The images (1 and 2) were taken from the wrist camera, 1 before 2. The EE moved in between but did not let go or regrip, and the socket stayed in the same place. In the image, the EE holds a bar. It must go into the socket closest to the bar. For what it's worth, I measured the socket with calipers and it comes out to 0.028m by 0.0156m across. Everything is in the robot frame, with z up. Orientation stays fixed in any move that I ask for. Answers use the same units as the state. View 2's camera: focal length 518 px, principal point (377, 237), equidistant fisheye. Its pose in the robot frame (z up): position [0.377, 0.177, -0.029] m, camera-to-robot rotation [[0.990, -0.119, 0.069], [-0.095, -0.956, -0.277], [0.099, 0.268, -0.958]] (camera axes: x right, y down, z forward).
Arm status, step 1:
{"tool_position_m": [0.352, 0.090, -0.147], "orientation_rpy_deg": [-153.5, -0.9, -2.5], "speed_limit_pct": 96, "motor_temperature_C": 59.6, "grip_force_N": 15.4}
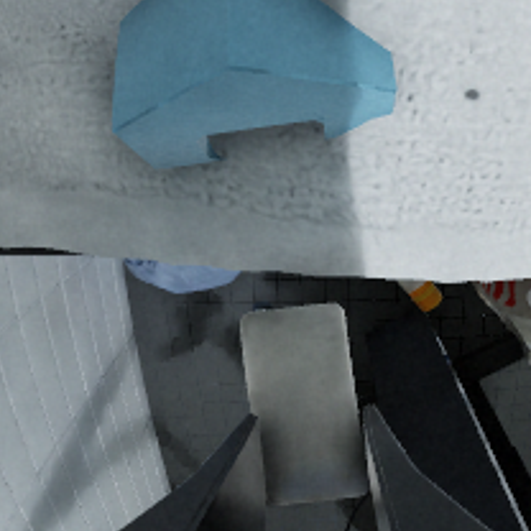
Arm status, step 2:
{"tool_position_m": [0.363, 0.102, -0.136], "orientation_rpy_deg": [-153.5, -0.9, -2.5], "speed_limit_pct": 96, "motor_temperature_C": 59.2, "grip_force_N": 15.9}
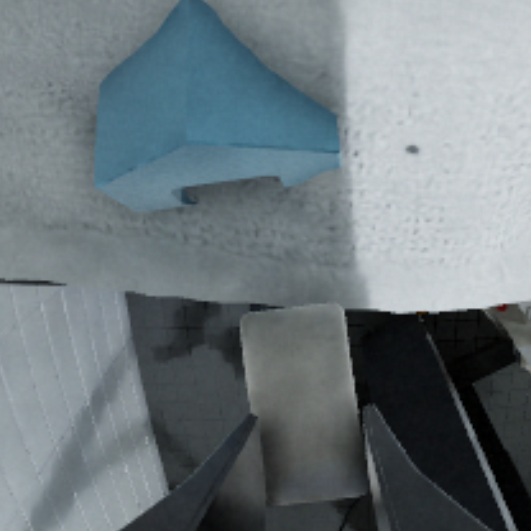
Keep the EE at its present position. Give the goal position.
[0.363, 0.102, -0.136]
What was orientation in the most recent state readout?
[-153.5, -0.9, -2.5]
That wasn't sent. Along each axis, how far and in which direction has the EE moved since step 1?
[0.011, 0.012, 0.011]
